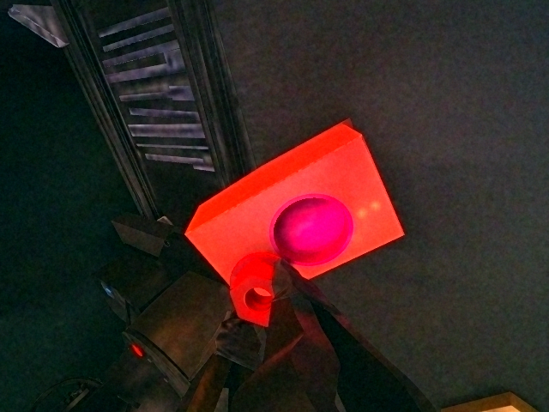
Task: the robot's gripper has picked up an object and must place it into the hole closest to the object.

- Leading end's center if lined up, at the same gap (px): [316, 248]
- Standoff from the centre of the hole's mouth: 13.6 mm
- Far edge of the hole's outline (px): [313, 262]
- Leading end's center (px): [264, 284]
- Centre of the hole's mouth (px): [311, 232]
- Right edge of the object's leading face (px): [299, 283]
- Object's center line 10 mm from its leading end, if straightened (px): [264, 299]

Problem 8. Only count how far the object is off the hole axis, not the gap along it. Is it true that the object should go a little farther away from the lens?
No

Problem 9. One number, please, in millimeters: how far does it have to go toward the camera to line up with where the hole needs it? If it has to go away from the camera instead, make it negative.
+17.5 mm

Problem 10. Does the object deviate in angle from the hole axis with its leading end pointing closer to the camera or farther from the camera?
Farther

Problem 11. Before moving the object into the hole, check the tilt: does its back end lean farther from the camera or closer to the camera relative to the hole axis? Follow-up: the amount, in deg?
13° closer

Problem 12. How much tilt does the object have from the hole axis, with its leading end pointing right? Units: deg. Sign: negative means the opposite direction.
10

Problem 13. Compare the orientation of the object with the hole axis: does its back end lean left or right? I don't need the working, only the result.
Left
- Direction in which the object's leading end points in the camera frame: [0.17, -0.24, 0.95]
